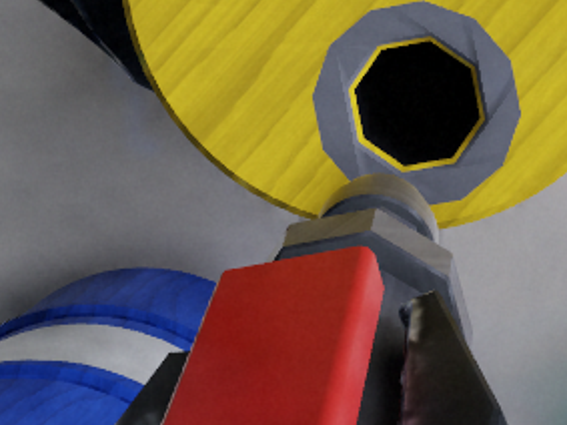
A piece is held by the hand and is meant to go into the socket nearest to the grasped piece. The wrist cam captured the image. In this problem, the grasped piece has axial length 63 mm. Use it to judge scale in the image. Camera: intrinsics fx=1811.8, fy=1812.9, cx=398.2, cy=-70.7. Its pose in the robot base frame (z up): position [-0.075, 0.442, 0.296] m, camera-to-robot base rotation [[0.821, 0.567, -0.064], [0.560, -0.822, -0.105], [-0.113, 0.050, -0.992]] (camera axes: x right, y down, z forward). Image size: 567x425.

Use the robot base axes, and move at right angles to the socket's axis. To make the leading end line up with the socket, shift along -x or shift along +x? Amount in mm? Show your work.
Move right ≈ 1.8 mm, along [0.83, 0.56, 0.00]
Move toward the bottom of the picture ≈ -8.7 mm, along [0.56, -0.83, 0.00]
x: 1.8 × 0.83 + -8.7 × 0.56 = -3.4 mm
=> 3.4 mm -x

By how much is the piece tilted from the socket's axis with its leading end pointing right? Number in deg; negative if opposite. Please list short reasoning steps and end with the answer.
Leading end at [381, 216]
30 mm back along its center line: [344, 373]
If it were straight, that would be at [336, 291]
The difference has a component of 6.4 px right
At about 11.89 px/mm, that's 6.4 / 11.89 = 0.5 mm
Its tail end leans asin(0.5 / 30) = 1° that way, so its leading end points left
=> -1

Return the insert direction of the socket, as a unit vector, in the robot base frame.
[0.00, 0.00, -1.00]

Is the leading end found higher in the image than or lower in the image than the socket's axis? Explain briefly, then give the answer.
Leading end at [381, 216], socket at [416, 105]
Gap along the axis ≈ 16.7 mm
Pushed straight in, it lands at [399, 184]
Its miss has a component of 79.3 px toward the bottom of the picture
Scale that way ≈ 9.17 px/mm
Offset = 79.3 / 9.17 = 8.6 mm
=> lower

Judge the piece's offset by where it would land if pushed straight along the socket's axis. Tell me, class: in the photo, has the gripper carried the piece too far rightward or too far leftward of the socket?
It has carried it too far leftward.

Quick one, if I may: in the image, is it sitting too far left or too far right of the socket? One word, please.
left

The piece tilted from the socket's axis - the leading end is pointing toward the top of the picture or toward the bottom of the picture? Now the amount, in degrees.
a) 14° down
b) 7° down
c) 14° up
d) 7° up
c

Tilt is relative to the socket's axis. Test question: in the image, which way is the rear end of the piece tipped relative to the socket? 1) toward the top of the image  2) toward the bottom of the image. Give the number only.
2
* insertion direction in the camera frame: [0.11, -0.05, 0.99]
